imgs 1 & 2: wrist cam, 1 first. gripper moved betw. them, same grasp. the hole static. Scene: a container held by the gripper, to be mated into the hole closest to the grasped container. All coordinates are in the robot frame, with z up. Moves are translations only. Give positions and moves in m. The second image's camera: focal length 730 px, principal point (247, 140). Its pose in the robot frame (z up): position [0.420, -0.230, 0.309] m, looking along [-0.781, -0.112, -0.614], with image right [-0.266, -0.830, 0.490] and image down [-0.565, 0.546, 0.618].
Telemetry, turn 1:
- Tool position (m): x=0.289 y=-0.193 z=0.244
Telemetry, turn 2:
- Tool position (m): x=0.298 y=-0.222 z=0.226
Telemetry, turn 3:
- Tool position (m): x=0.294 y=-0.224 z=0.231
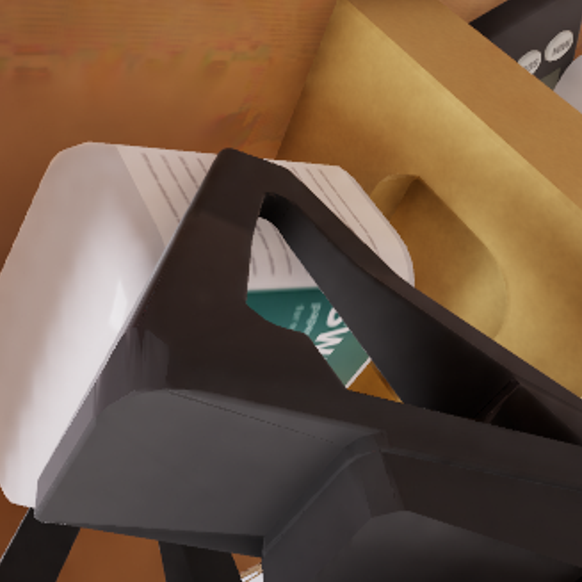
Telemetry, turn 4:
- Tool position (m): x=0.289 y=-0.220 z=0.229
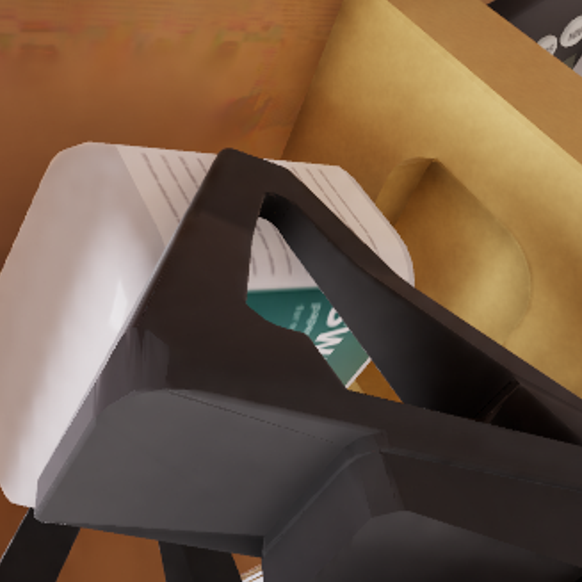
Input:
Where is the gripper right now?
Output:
x=0.289 y=-0.220 z=0.229
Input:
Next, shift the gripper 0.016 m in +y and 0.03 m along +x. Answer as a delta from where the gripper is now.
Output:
x=0.030 y=0.016 z=0.000
